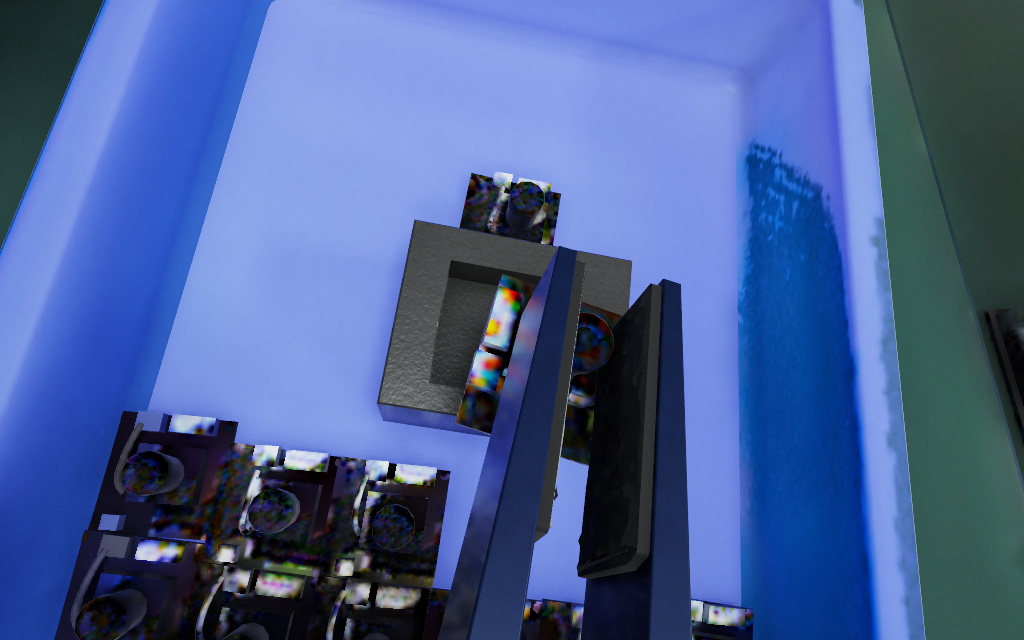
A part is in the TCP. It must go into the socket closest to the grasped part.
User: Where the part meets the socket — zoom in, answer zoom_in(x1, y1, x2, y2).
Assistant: zoom_in(290, 150, 780, 640)
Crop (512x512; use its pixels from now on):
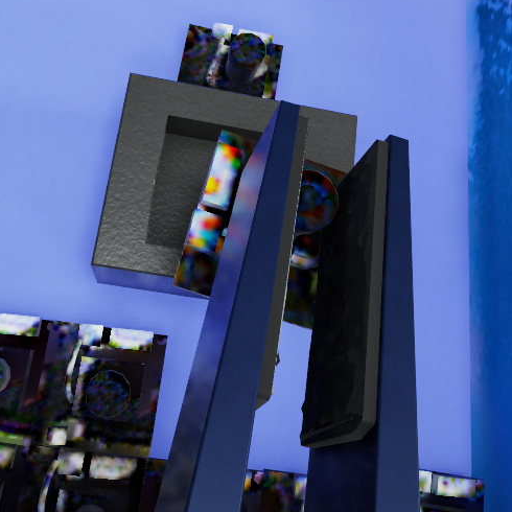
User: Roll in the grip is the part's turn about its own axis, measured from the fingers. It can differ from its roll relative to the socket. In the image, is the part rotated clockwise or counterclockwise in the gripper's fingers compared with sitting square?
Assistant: clockwise
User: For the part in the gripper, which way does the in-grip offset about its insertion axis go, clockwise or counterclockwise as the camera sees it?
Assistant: clockwise
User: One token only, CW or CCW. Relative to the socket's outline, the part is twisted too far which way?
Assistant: CW
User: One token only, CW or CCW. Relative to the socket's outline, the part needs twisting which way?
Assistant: CCW
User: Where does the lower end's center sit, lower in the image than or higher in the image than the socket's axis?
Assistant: lower
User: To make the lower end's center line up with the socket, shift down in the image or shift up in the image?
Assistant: up
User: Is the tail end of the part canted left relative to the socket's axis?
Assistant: no
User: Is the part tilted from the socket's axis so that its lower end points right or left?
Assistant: left
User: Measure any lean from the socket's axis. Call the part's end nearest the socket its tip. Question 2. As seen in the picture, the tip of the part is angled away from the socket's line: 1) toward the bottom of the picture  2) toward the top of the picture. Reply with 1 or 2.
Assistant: 2
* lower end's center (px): [273, 232]
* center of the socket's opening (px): [222, 188]
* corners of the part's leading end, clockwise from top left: [220, 133], [364, 183], [328, 335], [171, 285]
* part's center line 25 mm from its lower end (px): [305, 213]
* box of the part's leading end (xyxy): [171, 133, 364, 335]
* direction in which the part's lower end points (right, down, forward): [-0.19, 0.23, 0.95]
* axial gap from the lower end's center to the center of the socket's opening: 36.9 mm
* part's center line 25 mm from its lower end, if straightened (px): [300, 205]
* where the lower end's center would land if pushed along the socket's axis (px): [245, 258]
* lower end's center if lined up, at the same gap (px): [244, 146]
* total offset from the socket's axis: 22.0 mm
